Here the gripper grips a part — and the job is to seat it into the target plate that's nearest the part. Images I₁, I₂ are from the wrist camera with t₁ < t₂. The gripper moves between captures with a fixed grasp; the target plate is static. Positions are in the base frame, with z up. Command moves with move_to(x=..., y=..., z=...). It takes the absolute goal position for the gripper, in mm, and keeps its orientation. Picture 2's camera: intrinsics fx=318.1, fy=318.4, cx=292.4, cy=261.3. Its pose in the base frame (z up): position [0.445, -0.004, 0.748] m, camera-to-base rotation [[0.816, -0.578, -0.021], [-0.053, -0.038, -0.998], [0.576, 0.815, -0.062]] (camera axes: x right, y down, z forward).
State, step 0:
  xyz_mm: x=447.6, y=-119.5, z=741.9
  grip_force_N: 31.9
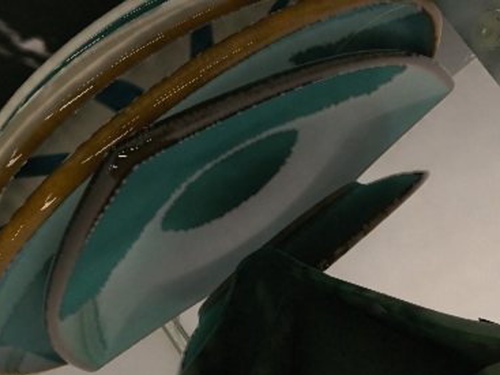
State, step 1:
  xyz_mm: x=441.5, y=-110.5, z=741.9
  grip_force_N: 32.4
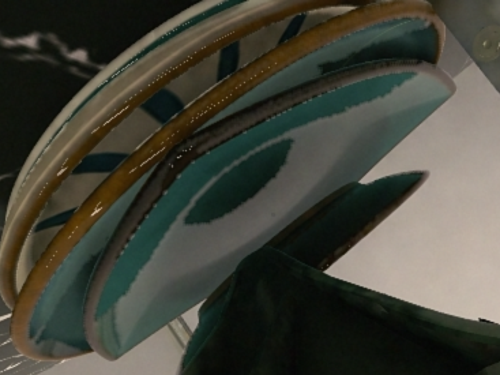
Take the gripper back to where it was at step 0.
move_to(x=447.6, y=-119.5, z=741.9)
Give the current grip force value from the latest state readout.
32.4 N
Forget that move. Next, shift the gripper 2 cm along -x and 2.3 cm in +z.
move_to(x=421.5, y=-110.5, z=764.9)
